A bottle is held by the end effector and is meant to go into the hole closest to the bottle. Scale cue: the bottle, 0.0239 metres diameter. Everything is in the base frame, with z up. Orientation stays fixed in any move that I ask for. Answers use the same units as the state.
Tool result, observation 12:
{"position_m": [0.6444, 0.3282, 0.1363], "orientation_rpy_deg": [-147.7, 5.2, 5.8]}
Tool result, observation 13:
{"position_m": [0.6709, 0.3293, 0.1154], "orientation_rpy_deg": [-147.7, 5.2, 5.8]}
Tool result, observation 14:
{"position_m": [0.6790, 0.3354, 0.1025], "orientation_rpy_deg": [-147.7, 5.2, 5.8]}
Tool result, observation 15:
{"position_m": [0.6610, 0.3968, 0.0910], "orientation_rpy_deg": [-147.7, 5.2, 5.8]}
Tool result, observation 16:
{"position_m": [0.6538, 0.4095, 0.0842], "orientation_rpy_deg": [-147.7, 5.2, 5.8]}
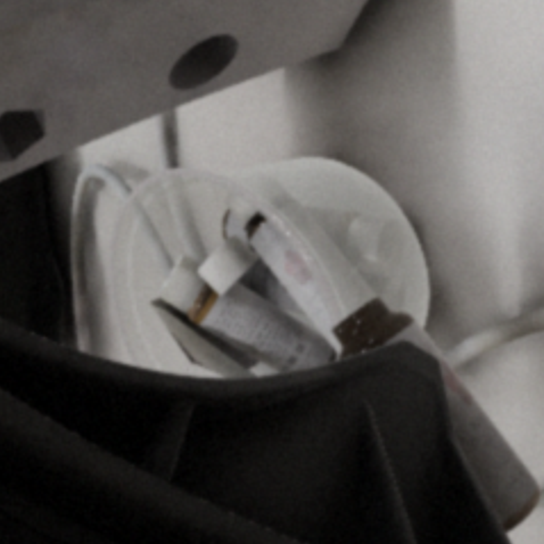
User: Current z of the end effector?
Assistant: 0.0842 m
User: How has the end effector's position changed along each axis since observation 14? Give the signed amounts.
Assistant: [-0.0252, 0.0741, -0.0183]
